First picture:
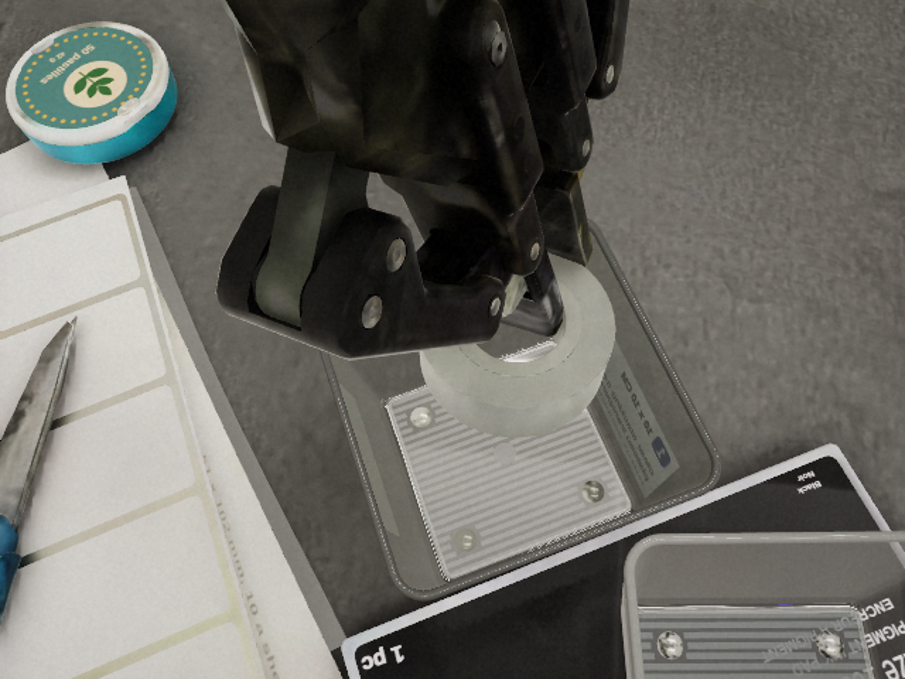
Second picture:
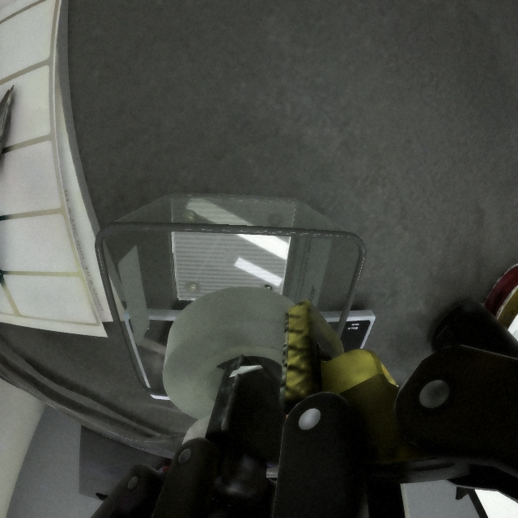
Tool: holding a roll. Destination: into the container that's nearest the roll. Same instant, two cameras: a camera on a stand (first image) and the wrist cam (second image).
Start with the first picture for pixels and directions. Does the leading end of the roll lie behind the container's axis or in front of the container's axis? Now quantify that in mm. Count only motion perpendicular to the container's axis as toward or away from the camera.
behind, 6.9 mm
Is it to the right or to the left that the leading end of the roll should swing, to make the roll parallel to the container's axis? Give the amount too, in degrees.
right, 2.7°
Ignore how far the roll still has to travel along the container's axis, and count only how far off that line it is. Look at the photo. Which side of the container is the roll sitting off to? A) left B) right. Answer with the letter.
B
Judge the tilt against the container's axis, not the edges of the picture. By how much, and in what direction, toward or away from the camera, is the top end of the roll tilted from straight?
6.9° away from the camera
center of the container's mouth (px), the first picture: (504, 386)
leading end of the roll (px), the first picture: (511, 353)
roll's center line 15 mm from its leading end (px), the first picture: (515, 326)
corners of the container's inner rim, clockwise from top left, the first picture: (312, 307), (585, 212), (725, 477), (405, 600)
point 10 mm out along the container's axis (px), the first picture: (504, 374)
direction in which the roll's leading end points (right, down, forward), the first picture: [0.01, 0.52, 0.86]
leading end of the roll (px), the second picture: (239, 347)
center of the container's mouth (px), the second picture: (228, 339)
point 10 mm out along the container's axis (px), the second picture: (227, 357)
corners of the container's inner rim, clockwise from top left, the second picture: (95, 230), (367, 241), (313, 396), (142, 392)
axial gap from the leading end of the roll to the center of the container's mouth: 9.3 mm
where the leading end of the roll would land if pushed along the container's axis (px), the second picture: (239, 330)
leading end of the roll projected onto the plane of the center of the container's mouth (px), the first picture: (511, 365)
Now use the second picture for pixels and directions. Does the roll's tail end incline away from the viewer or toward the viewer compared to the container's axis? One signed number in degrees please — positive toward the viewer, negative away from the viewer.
5.2
